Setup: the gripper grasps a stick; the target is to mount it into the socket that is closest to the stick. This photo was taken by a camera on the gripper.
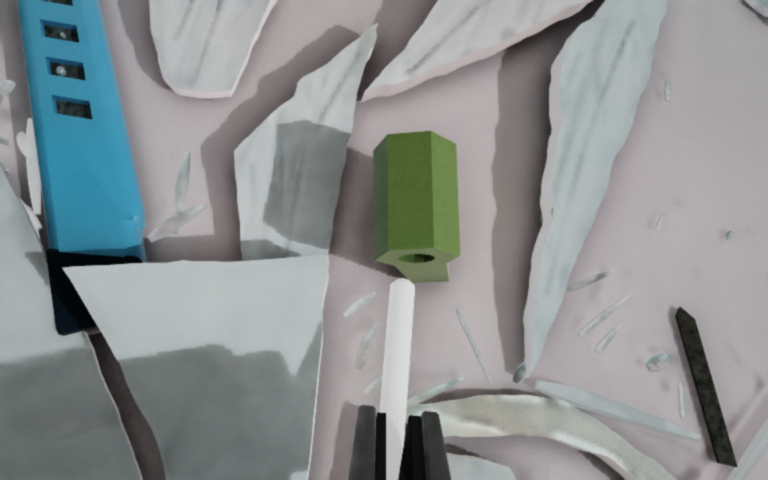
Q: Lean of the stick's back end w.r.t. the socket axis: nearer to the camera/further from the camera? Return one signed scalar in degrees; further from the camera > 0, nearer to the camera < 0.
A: -8

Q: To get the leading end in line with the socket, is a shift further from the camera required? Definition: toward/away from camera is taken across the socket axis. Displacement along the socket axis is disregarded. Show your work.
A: Leading end at (403,280), socket at (416,258)
Gap along the axis ≈ 7.1 mm
Pushed straight in, it lands at (402,256)
Its miss has a component of 2.4 px nearer to the camera
Scale that way ≈ 0.83 px/mm
Offset = 2.4 / 0.83 = 2.9 mm
Answer: Yes

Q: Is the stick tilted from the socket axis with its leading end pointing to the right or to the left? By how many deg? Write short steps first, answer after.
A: Leading end at (403,280)
50 mm back along its center line: (388,464)
If it were straight, that would be at (405,466)
The difference has a component of 16.5 px to the left
At about 3.86 px/mm, that's 16.5 / 3.86 = 4.3 mm
Its back end leans asin(4.3 / 50) = 5° that way, so its leading end points to the right
Answer: 5° right

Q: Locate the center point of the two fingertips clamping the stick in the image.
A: (391,458)
